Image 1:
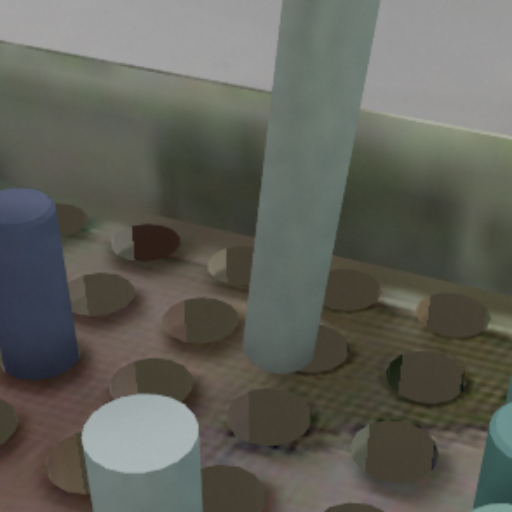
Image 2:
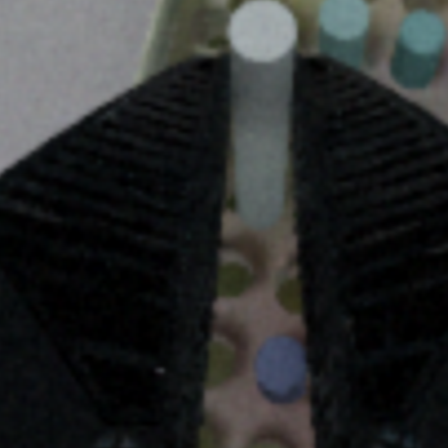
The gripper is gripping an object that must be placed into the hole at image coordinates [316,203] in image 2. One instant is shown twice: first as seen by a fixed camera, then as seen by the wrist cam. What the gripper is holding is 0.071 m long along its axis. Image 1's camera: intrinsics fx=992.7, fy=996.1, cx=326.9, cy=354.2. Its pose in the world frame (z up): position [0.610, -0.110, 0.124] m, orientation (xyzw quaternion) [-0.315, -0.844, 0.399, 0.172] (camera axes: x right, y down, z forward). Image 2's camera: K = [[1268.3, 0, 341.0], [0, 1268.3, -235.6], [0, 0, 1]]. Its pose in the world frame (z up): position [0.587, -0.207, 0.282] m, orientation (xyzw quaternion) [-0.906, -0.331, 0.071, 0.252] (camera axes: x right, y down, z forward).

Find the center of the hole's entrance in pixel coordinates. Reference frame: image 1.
(269, 416)

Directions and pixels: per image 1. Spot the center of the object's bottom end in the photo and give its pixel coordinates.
(277, 352)

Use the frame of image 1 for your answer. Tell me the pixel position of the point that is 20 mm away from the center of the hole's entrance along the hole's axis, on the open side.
(269, 253)

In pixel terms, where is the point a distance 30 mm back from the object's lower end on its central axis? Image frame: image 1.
(315, 104)

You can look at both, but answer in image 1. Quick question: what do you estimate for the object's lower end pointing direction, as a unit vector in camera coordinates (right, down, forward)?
[-0.15, 0.75, 0.64]

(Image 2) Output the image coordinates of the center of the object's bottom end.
(260, 207)

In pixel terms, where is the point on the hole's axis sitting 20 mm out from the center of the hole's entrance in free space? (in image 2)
(318, 177)

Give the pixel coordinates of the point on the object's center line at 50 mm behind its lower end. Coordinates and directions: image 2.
(261, 93)

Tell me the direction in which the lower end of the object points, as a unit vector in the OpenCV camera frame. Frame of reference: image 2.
[-0.06, 0.60, 0.80]

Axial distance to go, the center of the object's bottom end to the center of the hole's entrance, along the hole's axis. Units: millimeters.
0.8 mm

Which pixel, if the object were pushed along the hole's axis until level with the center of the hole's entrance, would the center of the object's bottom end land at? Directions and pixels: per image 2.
(260, 208)

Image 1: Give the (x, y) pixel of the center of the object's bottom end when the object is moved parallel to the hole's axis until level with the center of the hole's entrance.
(277, 358)

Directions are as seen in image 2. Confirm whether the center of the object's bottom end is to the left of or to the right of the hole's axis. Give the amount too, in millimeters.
left, 9.6 mm

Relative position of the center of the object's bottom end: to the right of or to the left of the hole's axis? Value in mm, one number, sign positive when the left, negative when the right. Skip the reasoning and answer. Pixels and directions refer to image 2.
9.6

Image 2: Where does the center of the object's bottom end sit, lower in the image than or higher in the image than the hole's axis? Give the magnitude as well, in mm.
lower, 0.9 mm

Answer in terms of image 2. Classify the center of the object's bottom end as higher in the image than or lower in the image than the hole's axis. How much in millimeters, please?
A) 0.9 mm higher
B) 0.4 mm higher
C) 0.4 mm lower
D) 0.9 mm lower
D

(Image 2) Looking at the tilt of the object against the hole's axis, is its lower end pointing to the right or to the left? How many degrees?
left, 1°

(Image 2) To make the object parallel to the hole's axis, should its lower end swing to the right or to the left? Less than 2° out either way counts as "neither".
neither

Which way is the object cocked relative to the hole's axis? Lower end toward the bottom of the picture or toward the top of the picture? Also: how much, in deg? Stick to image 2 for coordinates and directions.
down, 6°

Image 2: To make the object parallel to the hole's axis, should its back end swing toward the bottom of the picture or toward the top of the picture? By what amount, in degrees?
down, 6°

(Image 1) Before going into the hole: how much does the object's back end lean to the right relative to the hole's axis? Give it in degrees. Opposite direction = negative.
6

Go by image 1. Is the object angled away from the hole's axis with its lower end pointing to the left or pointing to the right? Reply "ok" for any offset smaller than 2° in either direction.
left

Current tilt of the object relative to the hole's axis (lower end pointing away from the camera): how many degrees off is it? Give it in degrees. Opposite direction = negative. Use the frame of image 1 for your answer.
2

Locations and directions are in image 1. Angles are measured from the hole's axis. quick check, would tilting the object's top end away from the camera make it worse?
no
